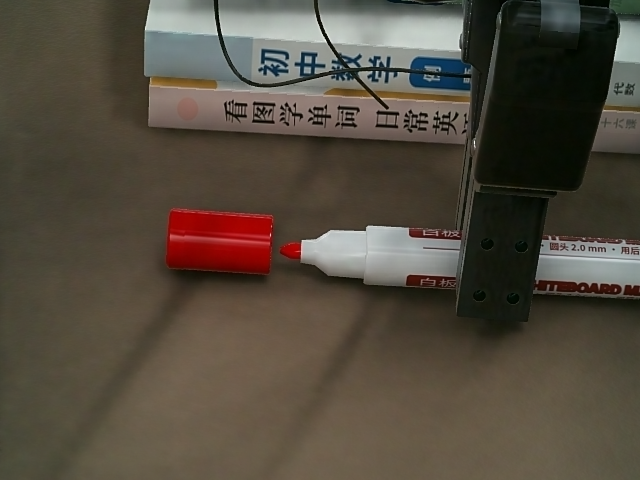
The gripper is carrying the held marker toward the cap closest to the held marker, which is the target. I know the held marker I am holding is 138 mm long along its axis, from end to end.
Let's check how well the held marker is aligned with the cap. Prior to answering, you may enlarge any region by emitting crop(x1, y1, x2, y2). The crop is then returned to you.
crop(240, 170, 400, 330)
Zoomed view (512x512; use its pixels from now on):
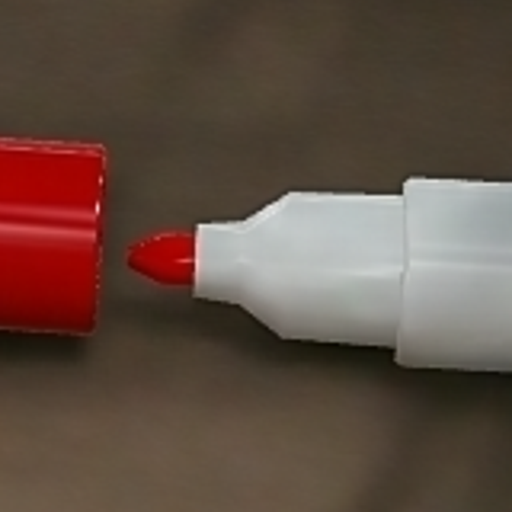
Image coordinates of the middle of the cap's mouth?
(100,240)
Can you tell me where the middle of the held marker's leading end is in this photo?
(127,256)
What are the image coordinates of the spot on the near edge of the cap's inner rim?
(100,240)
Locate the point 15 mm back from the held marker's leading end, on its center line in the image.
(297,266)
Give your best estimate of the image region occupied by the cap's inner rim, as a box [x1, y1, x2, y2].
[95, 162, 105, 318]
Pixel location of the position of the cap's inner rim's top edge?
(105,161)
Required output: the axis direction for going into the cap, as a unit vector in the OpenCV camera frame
[-1.00, -0.07, -0.02]
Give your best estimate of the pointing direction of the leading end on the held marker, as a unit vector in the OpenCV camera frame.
[-1.00, -0.05, -0.01]
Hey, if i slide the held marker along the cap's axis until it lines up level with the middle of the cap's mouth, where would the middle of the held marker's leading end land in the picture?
(99,254)
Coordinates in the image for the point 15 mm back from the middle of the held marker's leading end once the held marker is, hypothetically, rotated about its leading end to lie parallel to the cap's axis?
(297,267)
